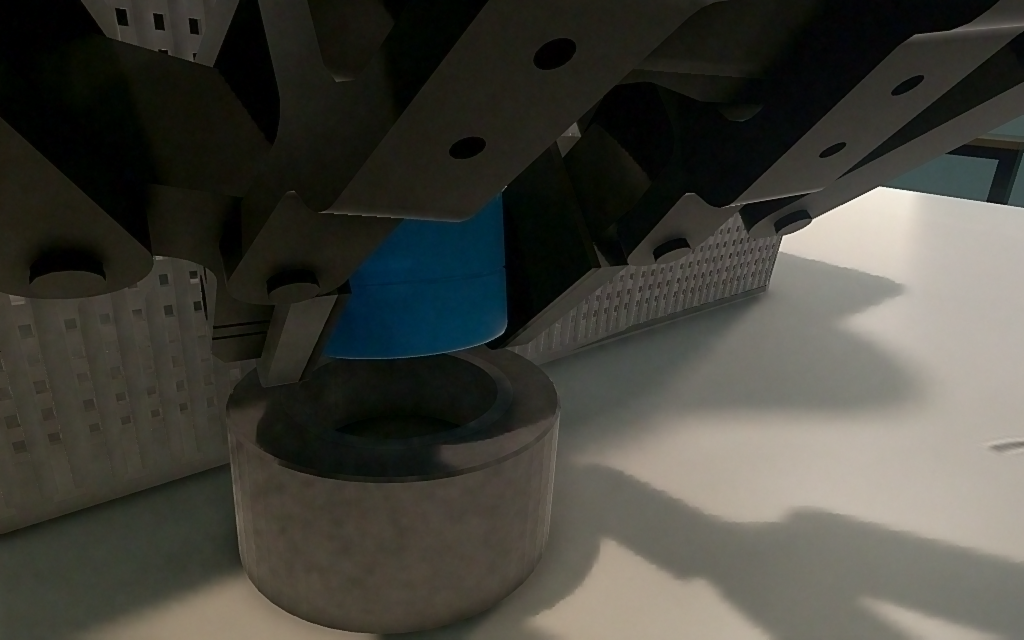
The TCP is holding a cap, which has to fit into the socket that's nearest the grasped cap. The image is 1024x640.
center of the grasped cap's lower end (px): (410, 338)
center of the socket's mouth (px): (400, 387)
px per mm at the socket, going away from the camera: 2.5
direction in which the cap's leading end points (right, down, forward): [0.06, 0.98, 0.17]
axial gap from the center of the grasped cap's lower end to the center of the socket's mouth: 10.5 mm
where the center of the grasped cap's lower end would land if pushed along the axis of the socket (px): (410, 395)
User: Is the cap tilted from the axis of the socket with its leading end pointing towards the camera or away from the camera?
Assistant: towards
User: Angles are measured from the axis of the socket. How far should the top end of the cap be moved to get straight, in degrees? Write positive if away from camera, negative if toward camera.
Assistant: -11°
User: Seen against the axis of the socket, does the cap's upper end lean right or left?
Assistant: left
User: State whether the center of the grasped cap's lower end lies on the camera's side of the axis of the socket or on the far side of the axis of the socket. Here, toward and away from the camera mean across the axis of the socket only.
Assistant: camera's side
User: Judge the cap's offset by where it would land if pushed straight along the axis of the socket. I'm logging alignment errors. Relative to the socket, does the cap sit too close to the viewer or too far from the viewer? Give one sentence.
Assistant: It sits too close to the viewer.
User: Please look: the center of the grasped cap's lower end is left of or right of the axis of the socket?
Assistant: right
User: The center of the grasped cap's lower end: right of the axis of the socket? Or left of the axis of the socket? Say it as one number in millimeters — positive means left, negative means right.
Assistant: -1.8
